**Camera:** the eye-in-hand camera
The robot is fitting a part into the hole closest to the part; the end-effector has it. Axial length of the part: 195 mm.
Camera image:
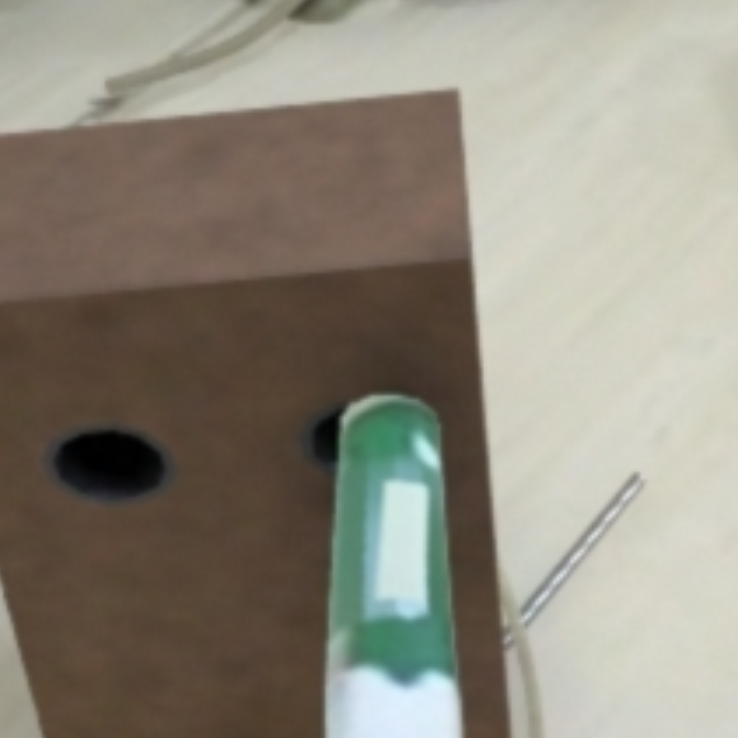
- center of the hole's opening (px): x=366, y=442
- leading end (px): x=390, y=422
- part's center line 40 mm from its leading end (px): x=396, y=703
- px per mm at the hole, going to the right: 8.5
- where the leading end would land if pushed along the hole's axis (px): x=388, y=385
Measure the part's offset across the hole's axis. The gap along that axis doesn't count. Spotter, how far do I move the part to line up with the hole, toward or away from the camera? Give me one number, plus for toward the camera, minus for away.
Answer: -8.3 mm
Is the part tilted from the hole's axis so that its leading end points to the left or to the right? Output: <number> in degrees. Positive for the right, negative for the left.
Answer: 0.6
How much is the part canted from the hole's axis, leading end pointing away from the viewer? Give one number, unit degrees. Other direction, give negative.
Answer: -7.1
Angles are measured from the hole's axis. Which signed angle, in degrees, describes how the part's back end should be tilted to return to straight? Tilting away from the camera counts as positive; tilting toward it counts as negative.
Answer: -7.1°
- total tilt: 7.1 deg
